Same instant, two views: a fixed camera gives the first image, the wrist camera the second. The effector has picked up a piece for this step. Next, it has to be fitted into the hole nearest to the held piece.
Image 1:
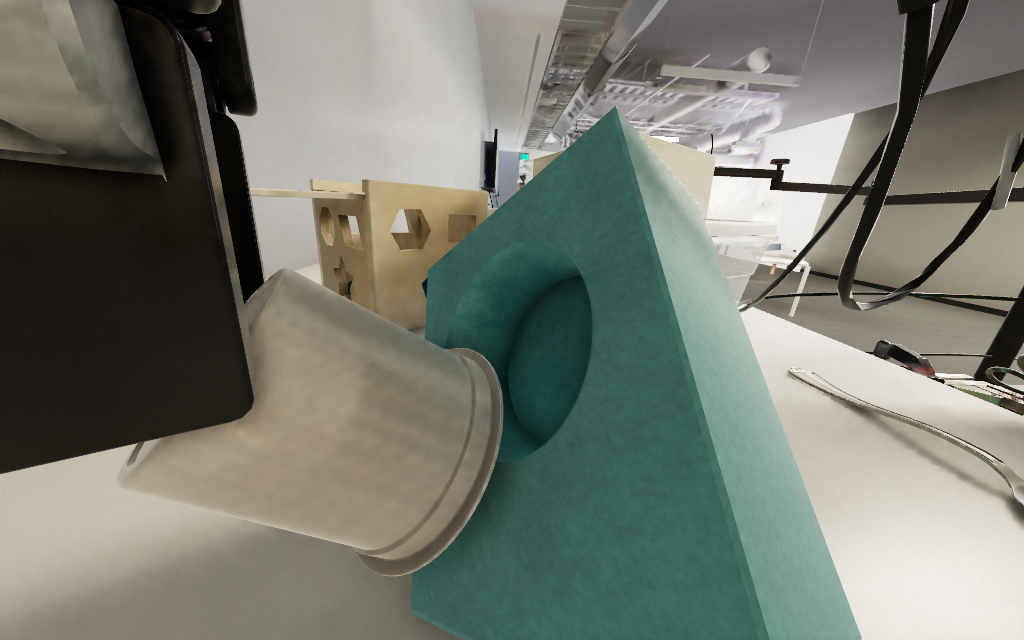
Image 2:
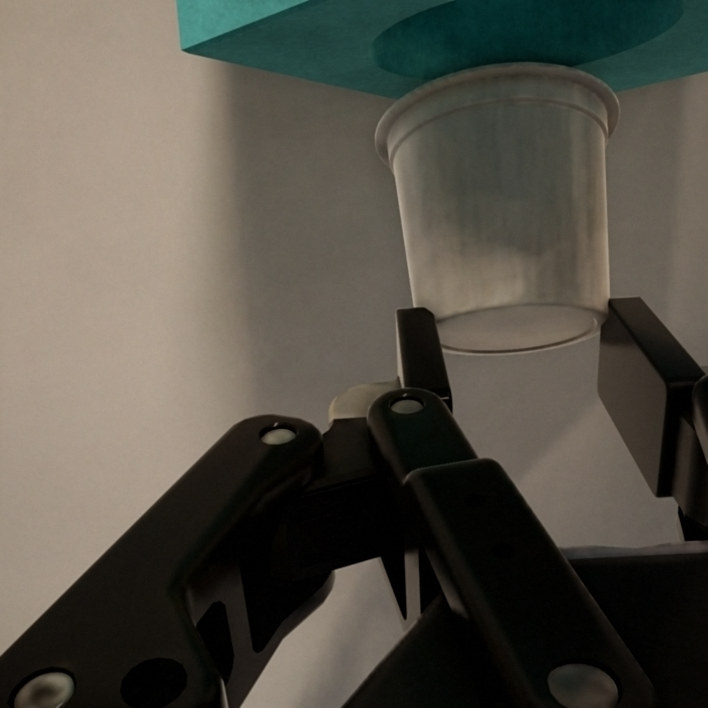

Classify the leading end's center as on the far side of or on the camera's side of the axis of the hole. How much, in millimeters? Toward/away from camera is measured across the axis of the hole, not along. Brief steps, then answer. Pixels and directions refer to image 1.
Image 1: leading end at (421, 443), hole at (500, 344)
Image 2: leading end at (494, 131), hole at (521, 38)
Let g be the gap along the axis, d the offset away from image 1's camera, and s the offset downward in image 1
s ≈ 25.5 mm
In image 1 it looks 12.7 mm out along the axis: 0.78 g + 0.61 d - 0.12 s = 12.7
In image 2 it looks -6.8 mm across the axis (right is positive): -0.98 d + 0.21 s = -6.8
Solving: g = 10.5 mm, d = 12.4 mm
Answer: Far side, 12.4 mm

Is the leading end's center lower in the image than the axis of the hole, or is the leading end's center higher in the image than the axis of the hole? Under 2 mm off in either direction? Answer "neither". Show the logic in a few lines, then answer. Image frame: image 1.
Leading end at (421, 443), hole at (500, 344)
Gap along the axis ≈ 10.6 mm
Pushed straight in, it lands at (458, 443)
Its miss has a component of 103.3 px down in the image
Scale that way ≈ 4.06 px/mm
Offset = 103.3 / 4.06 = 25.4 mm
Answer: Lower

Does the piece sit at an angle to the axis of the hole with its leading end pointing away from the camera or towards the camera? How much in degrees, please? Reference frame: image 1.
Away, 5°

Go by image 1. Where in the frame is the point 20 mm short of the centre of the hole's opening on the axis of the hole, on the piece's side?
(428, 326)

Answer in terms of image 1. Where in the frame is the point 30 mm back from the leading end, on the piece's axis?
(295, 393)

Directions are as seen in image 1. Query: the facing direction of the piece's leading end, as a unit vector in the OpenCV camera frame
[0.61, 0.52, 0.60]

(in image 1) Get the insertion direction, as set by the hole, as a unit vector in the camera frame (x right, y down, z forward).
[0.74, 0.24, 0.63]

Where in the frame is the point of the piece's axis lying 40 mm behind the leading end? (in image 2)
(511, 313)

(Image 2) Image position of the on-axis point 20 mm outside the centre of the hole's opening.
(529, 153)

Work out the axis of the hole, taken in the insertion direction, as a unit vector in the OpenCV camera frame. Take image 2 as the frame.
[-0.08, -0.99, -0.06]

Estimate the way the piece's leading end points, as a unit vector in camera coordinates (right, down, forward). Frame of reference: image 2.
[-0.04, -0.97, 0.25]

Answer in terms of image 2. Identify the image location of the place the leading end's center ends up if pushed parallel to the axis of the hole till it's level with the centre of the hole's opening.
(490, 80)

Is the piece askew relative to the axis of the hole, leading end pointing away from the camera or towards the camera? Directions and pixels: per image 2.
Away

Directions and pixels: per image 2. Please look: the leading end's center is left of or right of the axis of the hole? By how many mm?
Left, 6.2 mm
